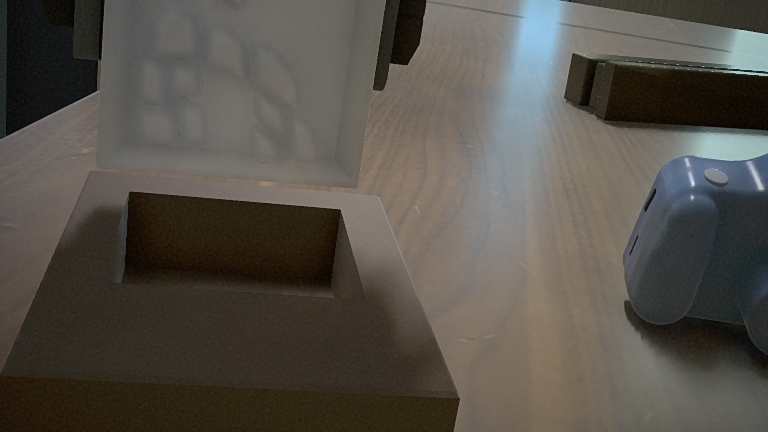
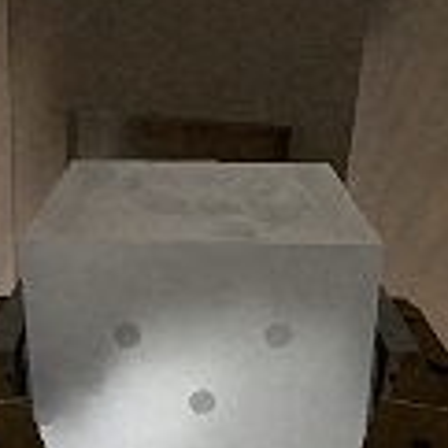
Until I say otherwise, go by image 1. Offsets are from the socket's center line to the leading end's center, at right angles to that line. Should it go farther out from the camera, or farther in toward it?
Farther in toward the camera, 4 mm.

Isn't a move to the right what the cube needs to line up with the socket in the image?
Yes

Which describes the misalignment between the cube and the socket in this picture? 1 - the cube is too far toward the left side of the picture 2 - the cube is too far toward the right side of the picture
1

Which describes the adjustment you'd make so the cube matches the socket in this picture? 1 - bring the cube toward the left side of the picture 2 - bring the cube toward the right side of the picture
2
